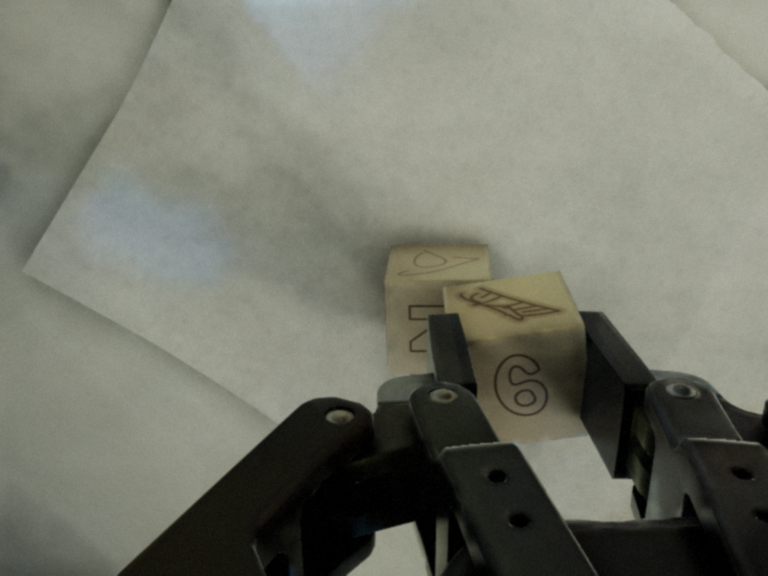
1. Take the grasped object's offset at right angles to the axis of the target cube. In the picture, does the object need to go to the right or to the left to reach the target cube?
It needs to go to the left.
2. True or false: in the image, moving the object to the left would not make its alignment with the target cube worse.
True
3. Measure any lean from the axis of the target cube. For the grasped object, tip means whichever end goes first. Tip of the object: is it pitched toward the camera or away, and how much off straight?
Toward, 2.2°
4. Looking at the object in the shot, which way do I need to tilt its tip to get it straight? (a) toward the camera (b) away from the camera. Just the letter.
b
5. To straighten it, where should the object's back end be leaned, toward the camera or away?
It should be leaned toward the camera.
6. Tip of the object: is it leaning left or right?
Left.
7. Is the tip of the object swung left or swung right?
It's swung left.
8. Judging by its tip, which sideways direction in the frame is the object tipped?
Left
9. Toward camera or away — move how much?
3 mm away from the camera.
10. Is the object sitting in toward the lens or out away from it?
in
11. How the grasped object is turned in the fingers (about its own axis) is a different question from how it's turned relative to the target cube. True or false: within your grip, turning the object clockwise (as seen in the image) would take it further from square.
False
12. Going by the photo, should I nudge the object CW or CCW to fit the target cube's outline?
Nudge it 8.0° CW.
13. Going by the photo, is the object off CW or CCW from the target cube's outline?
It's off 8.0° CCW.
